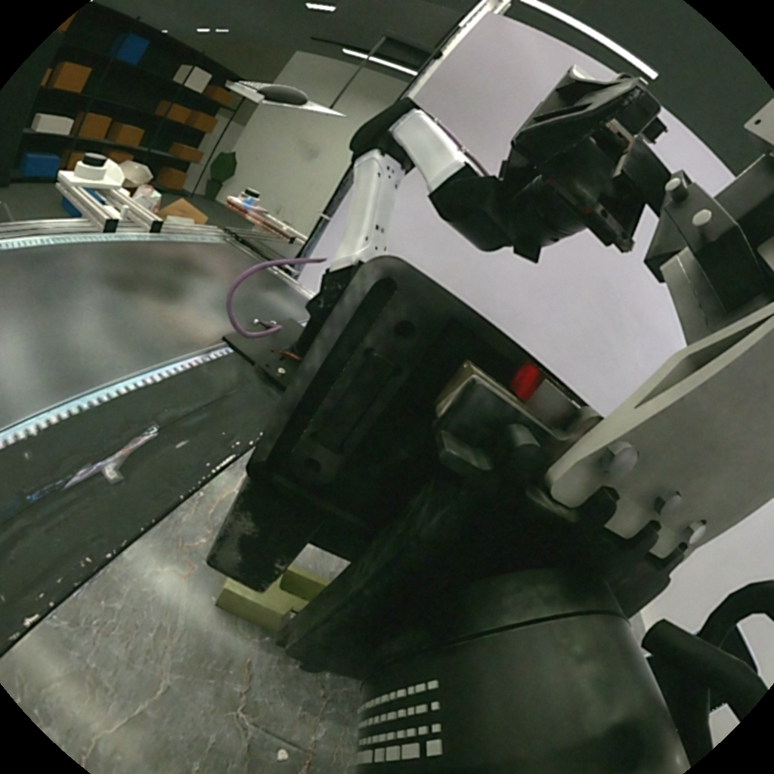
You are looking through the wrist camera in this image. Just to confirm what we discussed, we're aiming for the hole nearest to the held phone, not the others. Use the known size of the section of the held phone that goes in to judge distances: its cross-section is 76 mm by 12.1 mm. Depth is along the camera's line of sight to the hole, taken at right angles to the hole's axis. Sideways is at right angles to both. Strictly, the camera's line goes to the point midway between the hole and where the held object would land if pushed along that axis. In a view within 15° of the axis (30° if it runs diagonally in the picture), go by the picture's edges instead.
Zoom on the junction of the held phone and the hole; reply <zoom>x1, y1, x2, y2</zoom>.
<zoom>230, 460, 440, 670</zoom>
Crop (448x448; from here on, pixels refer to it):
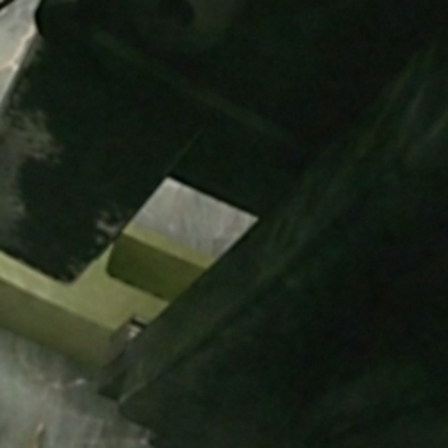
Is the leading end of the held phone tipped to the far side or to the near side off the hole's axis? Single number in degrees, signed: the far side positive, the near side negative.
7
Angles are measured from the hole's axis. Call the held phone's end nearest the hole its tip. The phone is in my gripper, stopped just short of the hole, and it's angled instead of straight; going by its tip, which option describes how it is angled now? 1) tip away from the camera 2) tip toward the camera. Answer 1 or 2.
1
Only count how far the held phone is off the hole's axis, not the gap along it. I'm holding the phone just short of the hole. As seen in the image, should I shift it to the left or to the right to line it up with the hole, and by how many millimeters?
To the right, 26.7 mm
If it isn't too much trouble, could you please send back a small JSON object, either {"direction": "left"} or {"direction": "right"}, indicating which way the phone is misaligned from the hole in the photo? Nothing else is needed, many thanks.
{"direction": "left"}
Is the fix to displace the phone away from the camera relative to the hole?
No
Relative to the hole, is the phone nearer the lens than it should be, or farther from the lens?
Farther
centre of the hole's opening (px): (234, 303)
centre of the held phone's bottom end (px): (228, 189)
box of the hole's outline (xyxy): [103, 229, 349, 362]
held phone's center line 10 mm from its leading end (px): (243, 177)
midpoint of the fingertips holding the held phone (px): (361, 55)
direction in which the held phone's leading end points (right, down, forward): [-0.52, 0.68, 0.51]
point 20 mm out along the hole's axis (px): (265, 279)
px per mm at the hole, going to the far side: 2.7
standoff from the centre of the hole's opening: 21.0 mm
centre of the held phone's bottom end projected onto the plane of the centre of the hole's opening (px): (199, 218)
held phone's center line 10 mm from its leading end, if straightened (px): (243, 173)
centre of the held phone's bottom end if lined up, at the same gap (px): (267, 278)
